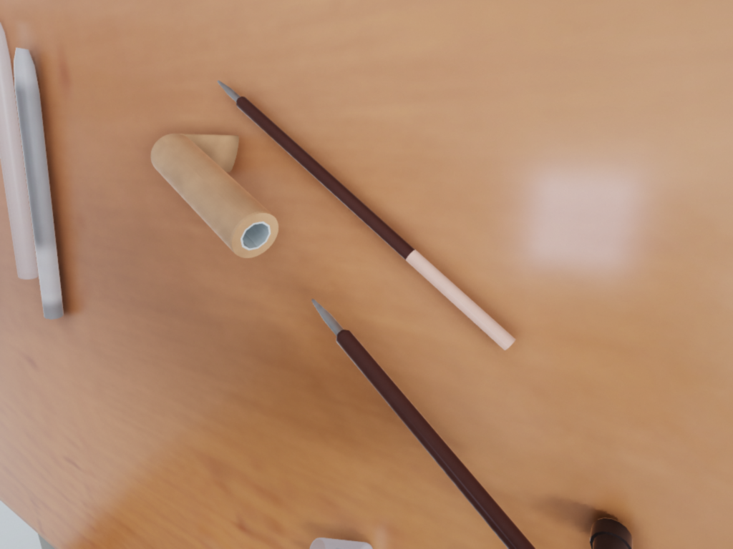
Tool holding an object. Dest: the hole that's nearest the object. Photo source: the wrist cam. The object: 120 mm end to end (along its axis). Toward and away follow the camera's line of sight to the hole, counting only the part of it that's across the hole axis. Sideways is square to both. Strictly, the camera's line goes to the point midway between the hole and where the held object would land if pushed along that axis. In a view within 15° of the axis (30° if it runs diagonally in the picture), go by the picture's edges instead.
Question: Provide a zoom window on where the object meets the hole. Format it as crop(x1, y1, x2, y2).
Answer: crop(230, 170, 420, 360)
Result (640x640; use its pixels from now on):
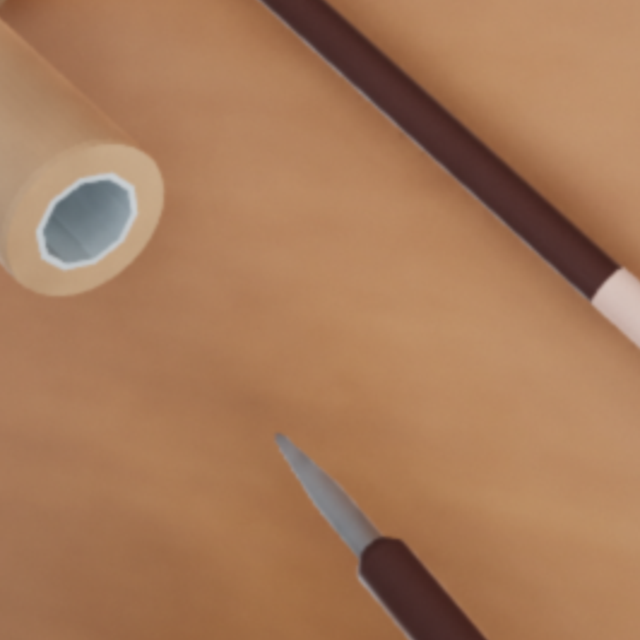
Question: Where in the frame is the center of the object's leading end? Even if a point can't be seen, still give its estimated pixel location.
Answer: (275, 433)
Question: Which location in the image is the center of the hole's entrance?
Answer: (88, 222)
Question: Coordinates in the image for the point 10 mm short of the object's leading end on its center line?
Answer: (363, 537)
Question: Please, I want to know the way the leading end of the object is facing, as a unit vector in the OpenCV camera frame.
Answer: [-0.64, -0.69, 0.35]
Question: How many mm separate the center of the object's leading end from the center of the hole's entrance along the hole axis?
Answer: 19.3 mm
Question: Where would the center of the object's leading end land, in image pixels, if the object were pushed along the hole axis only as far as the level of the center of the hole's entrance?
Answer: (123, 281)
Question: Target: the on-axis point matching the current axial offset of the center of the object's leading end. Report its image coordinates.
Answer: (246, 378)
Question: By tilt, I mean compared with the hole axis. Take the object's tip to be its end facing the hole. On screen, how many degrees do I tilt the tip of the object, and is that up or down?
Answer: 4°, down
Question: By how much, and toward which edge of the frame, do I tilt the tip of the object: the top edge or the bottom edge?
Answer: 4° toward the bottom edge
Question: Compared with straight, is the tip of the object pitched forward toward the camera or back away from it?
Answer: The tip is pitched forward toward the camera.
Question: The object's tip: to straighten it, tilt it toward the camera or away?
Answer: Away, by 9°.
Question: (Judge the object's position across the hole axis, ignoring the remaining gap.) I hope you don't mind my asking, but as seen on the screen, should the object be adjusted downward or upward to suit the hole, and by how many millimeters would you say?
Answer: Upward, 1.2 mm
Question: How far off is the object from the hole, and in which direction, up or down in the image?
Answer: 1.2 mm down
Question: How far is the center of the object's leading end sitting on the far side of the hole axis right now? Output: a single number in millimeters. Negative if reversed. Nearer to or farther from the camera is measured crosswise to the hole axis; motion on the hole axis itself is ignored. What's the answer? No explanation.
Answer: 7.4
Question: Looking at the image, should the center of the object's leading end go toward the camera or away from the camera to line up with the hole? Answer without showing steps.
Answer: toward
